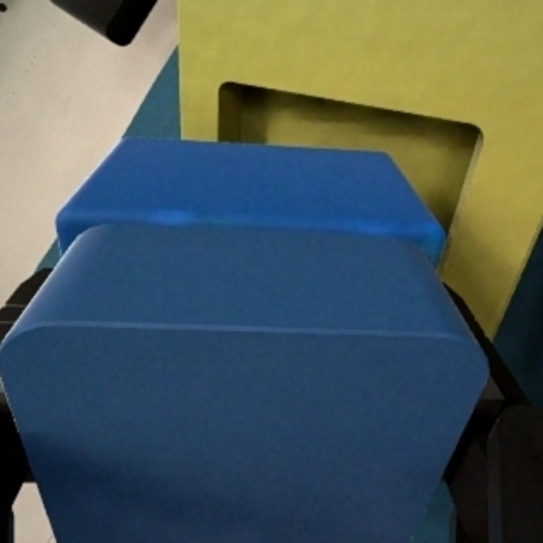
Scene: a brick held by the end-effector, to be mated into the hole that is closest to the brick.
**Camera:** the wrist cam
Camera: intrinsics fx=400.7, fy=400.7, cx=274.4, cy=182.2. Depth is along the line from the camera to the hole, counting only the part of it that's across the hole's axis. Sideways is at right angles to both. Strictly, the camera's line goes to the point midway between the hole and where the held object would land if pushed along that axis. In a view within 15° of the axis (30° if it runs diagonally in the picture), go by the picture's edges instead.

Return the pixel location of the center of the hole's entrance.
(320, 219)
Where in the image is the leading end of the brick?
(251, 256)
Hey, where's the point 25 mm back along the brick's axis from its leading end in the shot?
(249, 331)
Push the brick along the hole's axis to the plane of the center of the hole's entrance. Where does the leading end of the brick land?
(274, 229)
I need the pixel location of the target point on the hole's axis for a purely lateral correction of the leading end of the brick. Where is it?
(301, 246)
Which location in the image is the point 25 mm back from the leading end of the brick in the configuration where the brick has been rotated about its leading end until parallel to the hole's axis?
(197, 319)
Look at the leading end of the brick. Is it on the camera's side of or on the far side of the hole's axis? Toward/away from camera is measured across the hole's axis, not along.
Far side
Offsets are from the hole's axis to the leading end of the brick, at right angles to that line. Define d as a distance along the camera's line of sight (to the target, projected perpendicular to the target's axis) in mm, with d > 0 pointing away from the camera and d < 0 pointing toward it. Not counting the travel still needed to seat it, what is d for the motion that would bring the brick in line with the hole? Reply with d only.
-13
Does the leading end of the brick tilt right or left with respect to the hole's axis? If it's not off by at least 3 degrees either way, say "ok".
Left
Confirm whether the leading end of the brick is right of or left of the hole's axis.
Left
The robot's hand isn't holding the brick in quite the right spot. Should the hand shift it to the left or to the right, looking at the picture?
It should shift it to the right.
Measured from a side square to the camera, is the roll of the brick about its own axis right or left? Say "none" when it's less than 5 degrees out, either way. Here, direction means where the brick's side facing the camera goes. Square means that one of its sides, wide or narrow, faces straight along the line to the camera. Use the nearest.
none
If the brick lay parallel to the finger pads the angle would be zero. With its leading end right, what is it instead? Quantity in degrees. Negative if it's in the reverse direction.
0
